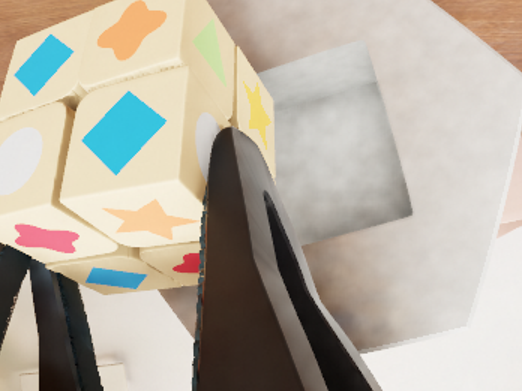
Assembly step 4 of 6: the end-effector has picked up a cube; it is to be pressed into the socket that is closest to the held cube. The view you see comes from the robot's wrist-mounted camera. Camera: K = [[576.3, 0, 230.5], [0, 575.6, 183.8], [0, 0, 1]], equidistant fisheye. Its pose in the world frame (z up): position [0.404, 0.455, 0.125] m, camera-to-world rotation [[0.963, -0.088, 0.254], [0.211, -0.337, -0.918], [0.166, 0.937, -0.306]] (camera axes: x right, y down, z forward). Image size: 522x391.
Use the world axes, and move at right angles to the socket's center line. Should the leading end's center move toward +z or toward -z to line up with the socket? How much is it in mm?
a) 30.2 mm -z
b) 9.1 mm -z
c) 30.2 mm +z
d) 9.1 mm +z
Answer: b
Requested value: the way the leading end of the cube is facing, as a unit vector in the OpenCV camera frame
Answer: [0.41, 0.43, 0.81]
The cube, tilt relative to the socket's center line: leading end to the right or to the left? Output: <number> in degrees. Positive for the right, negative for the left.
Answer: 1.5
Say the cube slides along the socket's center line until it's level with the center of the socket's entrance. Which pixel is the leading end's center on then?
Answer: (210, 207)
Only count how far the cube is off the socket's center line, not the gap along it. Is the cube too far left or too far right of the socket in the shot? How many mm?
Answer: Left, 26.3 mm
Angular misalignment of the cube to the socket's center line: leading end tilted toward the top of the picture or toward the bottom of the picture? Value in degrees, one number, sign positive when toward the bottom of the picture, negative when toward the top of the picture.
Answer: 12.7
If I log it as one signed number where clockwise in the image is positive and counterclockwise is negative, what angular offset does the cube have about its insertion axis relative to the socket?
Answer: 5.3°
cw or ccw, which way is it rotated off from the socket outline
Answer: cw
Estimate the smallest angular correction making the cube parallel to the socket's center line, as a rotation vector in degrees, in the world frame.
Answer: [10, 7, 1]
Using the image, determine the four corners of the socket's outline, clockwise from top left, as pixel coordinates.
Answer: (199, 93), (364, 37), (414, 216), (227, 264)
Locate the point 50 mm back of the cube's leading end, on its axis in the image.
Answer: (72, 94)
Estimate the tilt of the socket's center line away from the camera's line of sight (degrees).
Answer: 23.5°
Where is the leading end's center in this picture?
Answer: (188, 197)
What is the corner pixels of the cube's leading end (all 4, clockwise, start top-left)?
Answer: (120, 138), (274, 99), (279, 275), (103, 296)
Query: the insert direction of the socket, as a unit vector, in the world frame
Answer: [0.59, -0.81, 0.00]
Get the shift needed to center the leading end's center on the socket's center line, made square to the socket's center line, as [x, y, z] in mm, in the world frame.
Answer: [23.1, 16.7, -9.1]
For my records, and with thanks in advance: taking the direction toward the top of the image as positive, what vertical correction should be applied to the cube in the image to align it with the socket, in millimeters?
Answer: +14.1 mm
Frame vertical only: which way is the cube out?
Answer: Toward the bottom
